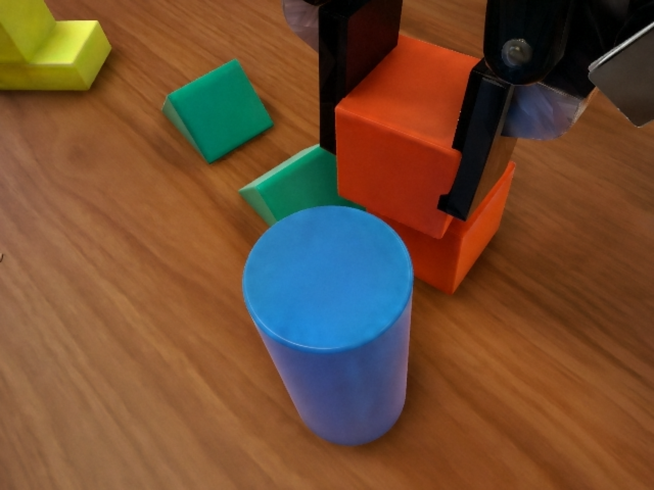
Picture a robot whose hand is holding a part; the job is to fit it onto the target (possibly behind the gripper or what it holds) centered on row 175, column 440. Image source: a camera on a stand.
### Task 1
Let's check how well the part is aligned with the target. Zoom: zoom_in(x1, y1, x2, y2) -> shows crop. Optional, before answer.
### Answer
zoom_in(240, 10, 600, 370)
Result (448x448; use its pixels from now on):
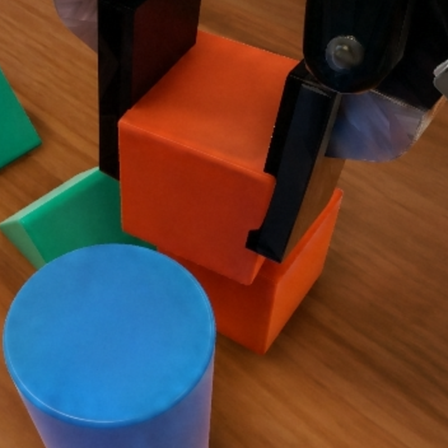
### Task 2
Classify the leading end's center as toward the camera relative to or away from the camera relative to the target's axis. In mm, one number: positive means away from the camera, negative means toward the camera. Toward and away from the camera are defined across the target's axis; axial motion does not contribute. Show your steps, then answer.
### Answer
Leading end at [215, 209], target at [249, 206]
Gap along the axis ≈ 2.3 mm
Pushed straight on, it lands at [214, 216]
Its miss has a component of 12.3 px toward the camera
Scale that way ≈ 3.58 px/mm
Offset = 12.3 / 3.58 = 3.4 mm
Final answer: -3.4
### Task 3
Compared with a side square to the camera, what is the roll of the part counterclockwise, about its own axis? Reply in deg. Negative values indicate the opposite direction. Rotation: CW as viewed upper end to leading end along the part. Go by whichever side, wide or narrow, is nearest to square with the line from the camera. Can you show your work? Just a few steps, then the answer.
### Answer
Across its leading end, its midline runs from [154, 184] to [279, 235]
Square to the camera, that would run from [147, 200] to [285, 218]
So it's rolled about 19° clockwise
Final answer: -19
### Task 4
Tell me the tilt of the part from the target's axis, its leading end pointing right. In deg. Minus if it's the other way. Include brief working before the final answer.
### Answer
Leading end at [215, 209]
20 mm back along its center line: [225, 138]
If it were straight, that would be at [218, 137]
The difference has a component of 6.9 px right
At about 5.49 px/mm, that's 6.9 / 5.49 = 1.3 mm
Its upper end leans asin(1.3 / 20) = 4° that way, so its leading end points left
Final answer: -4
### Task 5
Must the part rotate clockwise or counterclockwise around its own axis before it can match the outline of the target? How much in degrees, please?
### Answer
clockwise, 6 degrees
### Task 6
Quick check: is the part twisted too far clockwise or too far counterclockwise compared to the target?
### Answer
counterclockwise
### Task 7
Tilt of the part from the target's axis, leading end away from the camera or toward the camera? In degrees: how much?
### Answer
0 degrees
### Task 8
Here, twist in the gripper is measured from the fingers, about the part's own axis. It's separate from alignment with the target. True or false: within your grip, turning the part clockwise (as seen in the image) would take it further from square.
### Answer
False
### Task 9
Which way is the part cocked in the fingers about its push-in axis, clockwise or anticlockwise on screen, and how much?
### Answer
anticlockwise, 5°
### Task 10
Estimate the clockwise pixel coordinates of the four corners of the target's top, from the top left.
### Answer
[226, 139], [346, 189], [276, 285], [152, 223]
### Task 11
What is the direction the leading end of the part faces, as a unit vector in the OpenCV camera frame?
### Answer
[0.04, 0.55, 0.84]
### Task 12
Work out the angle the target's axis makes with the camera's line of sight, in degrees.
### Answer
41 degrees
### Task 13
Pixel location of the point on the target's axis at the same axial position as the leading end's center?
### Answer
[250, 198]
